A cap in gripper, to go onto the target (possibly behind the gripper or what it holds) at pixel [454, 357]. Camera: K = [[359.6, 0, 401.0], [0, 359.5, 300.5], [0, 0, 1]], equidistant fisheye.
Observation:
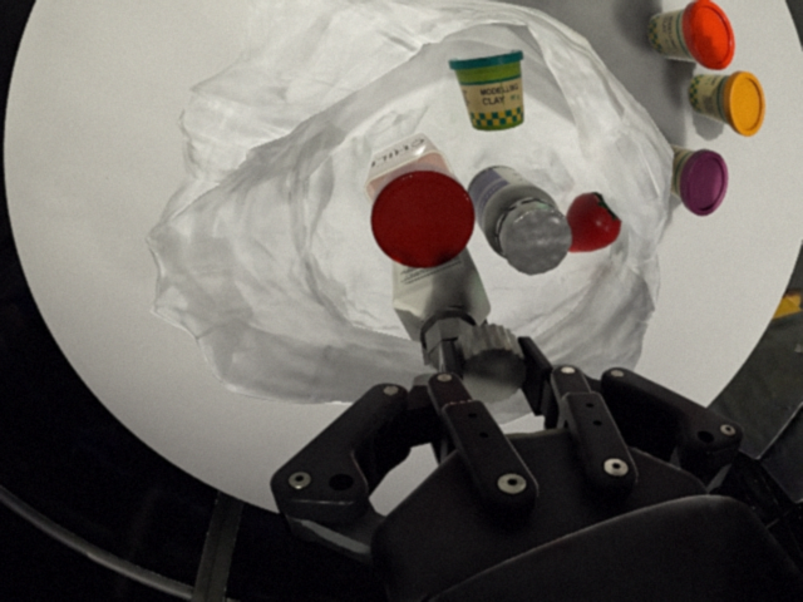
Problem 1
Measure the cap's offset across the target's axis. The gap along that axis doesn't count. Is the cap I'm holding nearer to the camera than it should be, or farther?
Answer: It's nearer than it should be.
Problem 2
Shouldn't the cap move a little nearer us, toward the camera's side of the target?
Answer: No
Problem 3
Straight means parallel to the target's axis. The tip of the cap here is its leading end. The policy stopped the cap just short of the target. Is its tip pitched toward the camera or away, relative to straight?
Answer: Its tip is pitched away from the camera.
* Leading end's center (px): [484, 352]
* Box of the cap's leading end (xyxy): [450, 322, 518, 379]
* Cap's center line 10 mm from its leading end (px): [488, 365]
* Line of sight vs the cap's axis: 38°
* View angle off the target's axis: 43°
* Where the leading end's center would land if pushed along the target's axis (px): [481, 341]
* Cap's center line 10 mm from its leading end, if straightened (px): [489, 367]
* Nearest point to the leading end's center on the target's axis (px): [456, 368]
